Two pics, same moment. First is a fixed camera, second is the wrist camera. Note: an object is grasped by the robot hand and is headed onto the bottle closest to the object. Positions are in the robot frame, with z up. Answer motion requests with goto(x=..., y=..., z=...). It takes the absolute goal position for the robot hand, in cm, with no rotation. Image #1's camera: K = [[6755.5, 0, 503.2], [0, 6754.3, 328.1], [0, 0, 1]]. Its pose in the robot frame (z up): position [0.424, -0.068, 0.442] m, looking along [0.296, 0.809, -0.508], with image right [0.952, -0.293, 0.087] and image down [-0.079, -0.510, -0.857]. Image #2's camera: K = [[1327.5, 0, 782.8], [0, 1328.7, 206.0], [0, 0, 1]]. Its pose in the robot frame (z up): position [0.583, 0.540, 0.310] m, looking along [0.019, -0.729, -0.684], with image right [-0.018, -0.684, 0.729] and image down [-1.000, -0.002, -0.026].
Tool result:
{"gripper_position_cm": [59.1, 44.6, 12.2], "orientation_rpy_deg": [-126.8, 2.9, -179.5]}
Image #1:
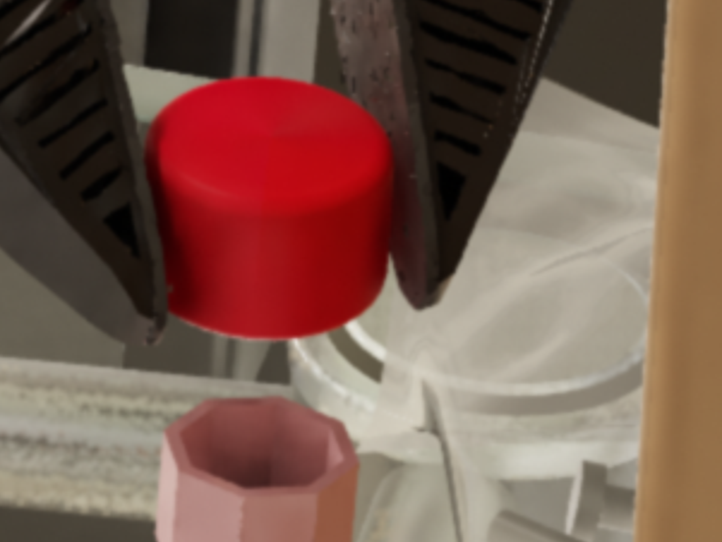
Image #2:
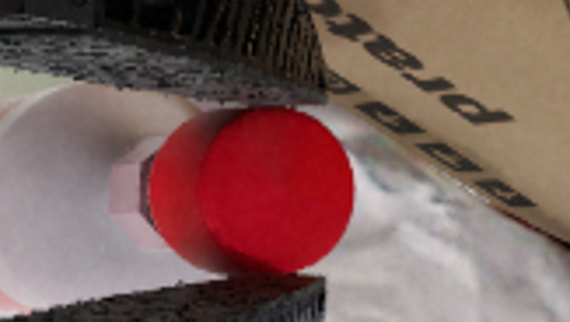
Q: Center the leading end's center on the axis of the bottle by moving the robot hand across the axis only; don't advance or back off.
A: goto(x=59.2, y=44.3, z=12.2)
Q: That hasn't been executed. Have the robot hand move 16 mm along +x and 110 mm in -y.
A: goto(x=60.7, y=33.6, z=12.2)
